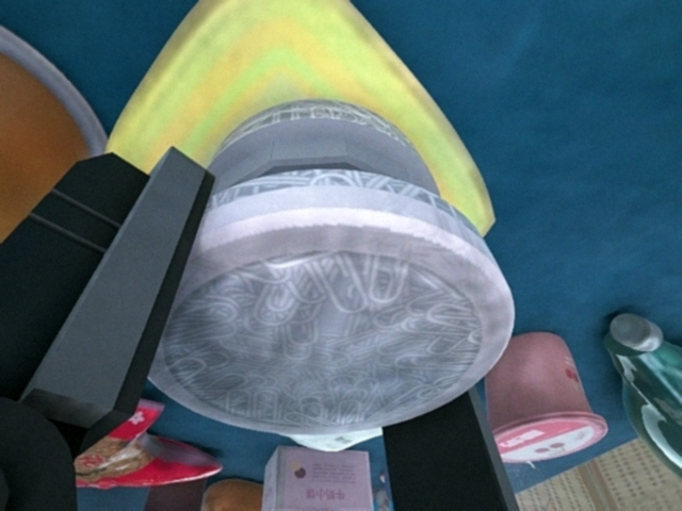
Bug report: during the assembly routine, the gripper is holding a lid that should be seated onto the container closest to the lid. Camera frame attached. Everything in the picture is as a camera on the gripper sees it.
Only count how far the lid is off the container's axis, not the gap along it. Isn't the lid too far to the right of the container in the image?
Yes
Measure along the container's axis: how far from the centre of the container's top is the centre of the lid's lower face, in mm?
20.9 mm
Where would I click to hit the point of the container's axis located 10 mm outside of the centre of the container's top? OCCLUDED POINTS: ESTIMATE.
[320, 292]
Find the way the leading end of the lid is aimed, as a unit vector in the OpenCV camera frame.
[-0.06, -0.68, 0.73]
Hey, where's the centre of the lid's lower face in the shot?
[325, 316]
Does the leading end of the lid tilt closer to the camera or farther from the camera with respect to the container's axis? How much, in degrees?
1° farther
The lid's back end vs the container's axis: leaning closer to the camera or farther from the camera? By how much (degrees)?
1° closer
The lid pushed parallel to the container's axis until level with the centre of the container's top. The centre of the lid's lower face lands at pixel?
[323, 242]
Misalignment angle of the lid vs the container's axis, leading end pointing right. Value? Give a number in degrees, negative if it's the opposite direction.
-1
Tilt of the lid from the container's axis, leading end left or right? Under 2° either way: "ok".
ok
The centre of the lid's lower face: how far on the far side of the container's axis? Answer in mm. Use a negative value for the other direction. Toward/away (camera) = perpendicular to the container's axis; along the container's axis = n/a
-5.8
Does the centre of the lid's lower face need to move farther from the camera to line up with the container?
Yes
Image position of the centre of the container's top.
[320, 260]
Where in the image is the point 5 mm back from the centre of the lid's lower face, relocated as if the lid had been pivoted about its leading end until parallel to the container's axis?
[325, 339]
